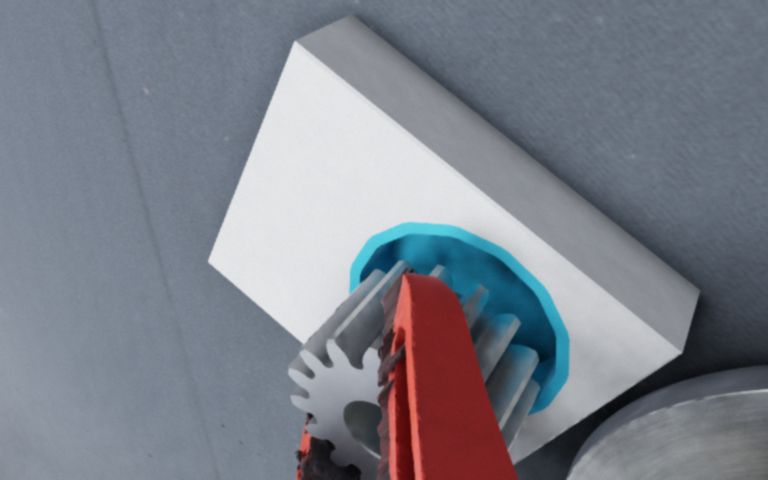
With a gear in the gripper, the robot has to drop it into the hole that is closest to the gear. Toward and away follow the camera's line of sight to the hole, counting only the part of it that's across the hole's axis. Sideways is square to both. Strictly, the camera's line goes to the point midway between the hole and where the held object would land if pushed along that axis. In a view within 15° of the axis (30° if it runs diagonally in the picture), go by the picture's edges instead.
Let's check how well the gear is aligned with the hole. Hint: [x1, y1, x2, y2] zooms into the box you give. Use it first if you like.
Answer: [260, 90, 650, 480]
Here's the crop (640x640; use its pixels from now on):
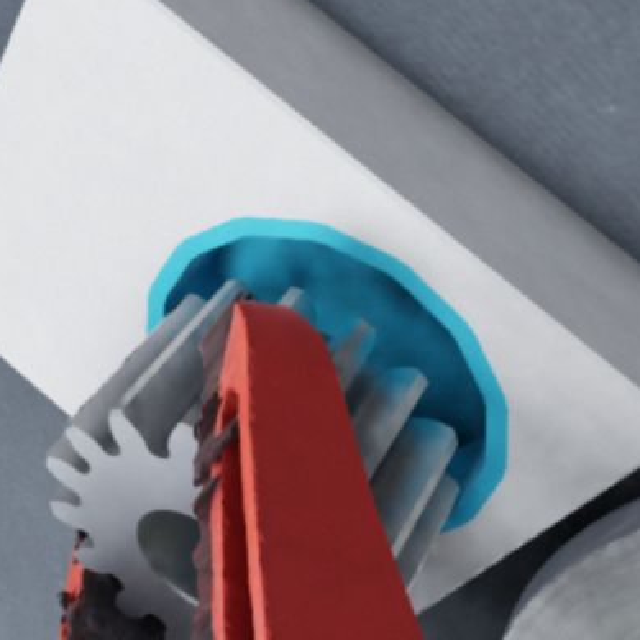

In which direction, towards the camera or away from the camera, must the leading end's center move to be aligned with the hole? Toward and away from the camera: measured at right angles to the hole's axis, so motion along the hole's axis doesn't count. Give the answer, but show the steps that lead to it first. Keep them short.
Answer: Leading end at [300, 417], hole at [312, 390]
Gap along the axis ≈ 3.2 mm
Pushed straight in, it lands at [311, 402]
Its miss has a component of 10.5 px away from the camera
Scale that way ≈ 5.4 px/mm
Offset = 10.5 / 5.4 = 1.9 mm
Final answer: Towards

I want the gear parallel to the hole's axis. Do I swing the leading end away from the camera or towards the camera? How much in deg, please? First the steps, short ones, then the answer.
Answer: If it were straight, the gear would be seen about 48° from end-on
It's seen about 51° from end-on
Its rear end leans 51 - 48 = 3° away from the camera, so its leading end points towards the camera
Final answer: Away, 3°
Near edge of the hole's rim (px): [393, 277]
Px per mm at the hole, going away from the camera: 5.4
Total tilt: 3°
